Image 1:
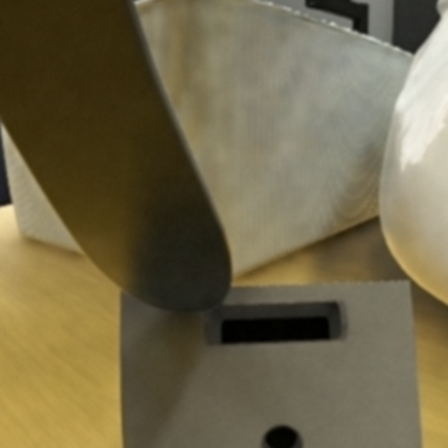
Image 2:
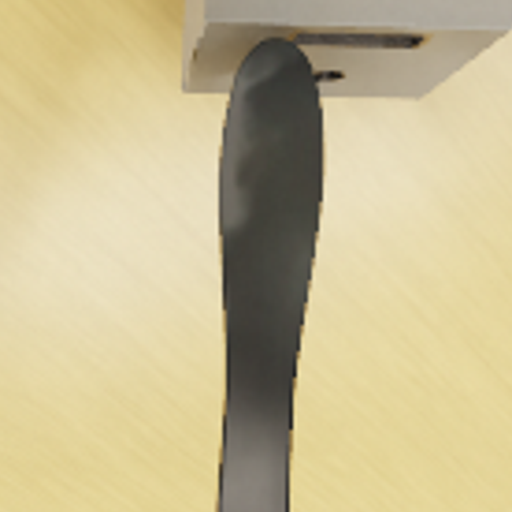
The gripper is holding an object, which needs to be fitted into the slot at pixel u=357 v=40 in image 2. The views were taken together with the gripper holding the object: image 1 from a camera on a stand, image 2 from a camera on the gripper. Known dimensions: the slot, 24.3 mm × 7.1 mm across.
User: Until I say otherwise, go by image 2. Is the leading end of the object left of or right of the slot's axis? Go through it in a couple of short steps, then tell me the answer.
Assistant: Leading end at (277,39), slot at (357,40)
Gap along the axis ≈ 1.3 mm
Pushed straight in, it lands at (277,32)
Its miss has a component of 80.9 px left
Scale that way ≈ 5.48 px/mm
Offset = 80.9 / 5.48 = 14.8 mm
Answer: Left
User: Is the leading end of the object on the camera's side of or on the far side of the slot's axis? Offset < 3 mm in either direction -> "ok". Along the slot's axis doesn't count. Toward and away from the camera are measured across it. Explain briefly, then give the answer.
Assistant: Leading end at (277,39), slot at (357,40)
Gap along the axis ≈ 1.3 mm
Pushed straight in, it lands at (277,32)
Its miss has a component of 11.9 px towards the camera
Scale that way ≈ 1.85 px/mm
Offset = 11.9 / 1.85 = 6.4 mm
Answer: Camera's side
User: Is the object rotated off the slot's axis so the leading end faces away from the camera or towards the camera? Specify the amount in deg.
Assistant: Away, 7 deg
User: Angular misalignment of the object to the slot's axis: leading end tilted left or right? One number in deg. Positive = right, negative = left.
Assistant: -1
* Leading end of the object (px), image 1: (189,307)
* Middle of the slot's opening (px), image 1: (275,322)
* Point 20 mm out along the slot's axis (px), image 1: (276,302)
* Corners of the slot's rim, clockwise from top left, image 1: (209,305), (339,301), (342,339), (210,344)
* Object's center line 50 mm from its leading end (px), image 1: (92,137)
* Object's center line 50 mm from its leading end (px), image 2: (262,315)
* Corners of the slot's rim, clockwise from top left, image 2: (298,31), (428,35), (414,48), (289,44)
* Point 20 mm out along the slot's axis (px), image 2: (348,154)
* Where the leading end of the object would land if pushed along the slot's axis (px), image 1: (190,308)
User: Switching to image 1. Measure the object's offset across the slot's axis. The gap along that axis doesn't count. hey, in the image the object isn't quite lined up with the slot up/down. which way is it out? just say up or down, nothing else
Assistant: up
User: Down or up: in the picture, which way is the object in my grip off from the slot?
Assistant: up
